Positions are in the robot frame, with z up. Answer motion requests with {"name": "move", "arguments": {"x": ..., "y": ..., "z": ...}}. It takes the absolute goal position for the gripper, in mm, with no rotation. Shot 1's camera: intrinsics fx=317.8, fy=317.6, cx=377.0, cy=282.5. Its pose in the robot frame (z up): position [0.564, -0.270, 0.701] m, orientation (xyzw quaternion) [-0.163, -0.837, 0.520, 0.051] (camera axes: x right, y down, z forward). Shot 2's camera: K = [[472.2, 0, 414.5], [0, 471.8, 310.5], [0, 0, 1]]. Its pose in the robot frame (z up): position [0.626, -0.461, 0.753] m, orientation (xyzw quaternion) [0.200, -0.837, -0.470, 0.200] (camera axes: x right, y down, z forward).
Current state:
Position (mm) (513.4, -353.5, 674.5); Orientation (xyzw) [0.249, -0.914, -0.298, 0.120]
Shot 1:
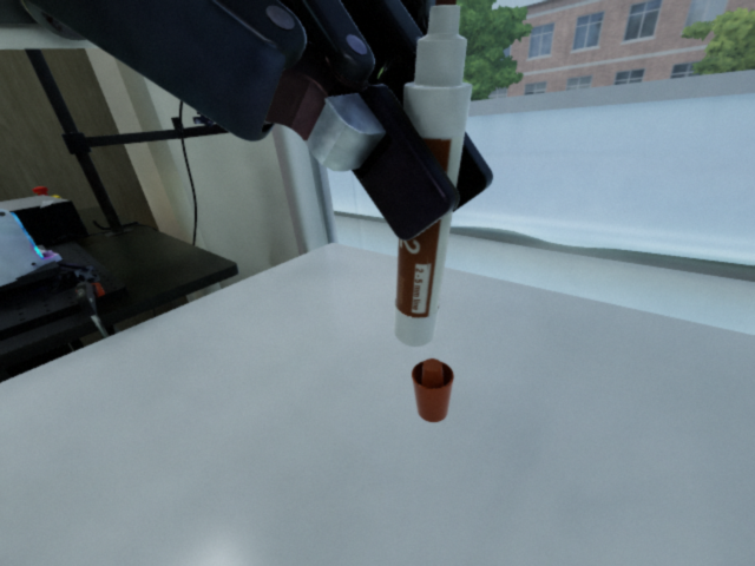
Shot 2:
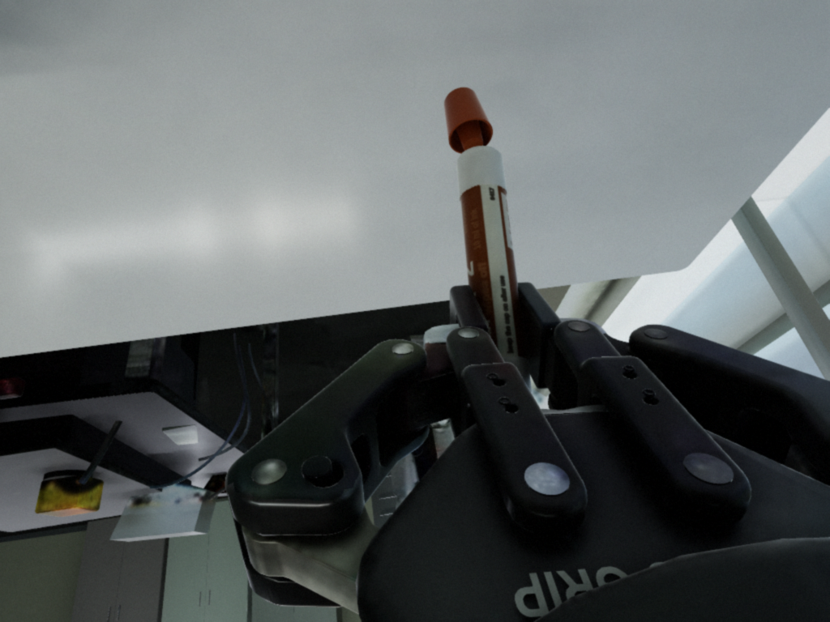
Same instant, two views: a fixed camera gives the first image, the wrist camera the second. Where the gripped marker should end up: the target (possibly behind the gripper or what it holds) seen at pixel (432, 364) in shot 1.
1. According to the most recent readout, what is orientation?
[0.249, -0.914, -0.298, 0.120]

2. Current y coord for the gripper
-353.5
